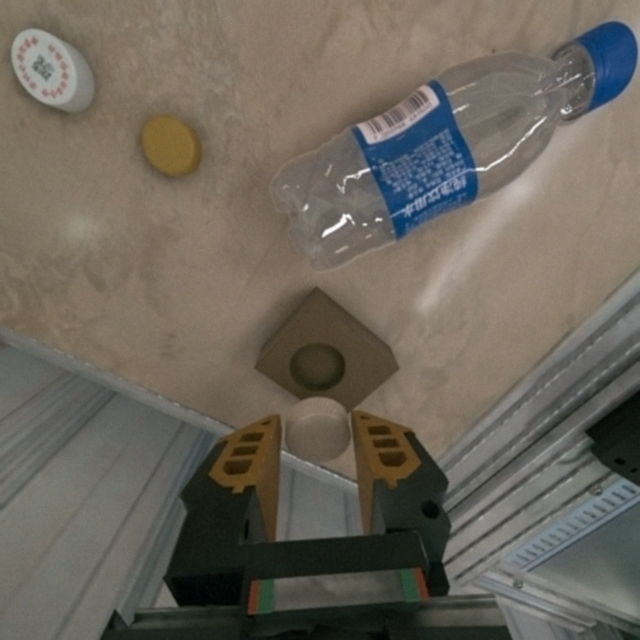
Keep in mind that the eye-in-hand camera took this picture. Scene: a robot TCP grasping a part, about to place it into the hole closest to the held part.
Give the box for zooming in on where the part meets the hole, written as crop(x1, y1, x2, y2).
crop(240, 330, 400, 490)
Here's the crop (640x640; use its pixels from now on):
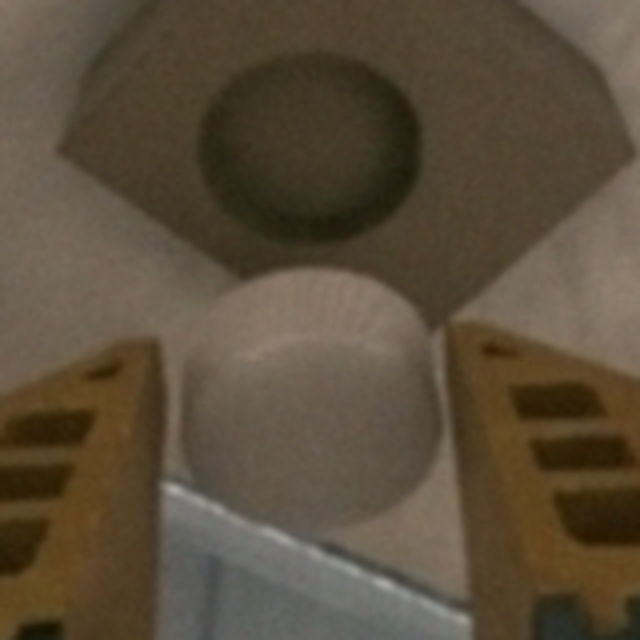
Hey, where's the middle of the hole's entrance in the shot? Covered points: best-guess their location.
(310, 152)
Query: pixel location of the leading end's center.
(308, 368)
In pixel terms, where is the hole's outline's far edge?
(308, 245)
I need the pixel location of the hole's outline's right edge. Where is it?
(424, 154)
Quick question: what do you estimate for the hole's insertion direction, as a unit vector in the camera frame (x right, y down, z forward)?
[0.00, -0.40, 0.91]
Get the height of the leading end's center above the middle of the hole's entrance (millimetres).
31.4 mm
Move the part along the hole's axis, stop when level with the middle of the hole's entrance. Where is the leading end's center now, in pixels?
(310, 233)
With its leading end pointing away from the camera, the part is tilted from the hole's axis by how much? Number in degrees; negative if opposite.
-0.3
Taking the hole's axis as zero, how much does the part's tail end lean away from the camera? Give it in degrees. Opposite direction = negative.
0.3
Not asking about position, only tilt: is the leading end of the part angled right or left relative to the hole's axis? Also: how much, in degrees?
Left, 3.3 degrees
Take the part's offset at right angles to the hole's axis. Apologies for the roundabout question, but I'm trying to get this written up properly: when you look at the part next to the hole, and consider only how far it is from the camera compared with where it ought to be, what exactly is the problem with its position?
It's too far from the camera
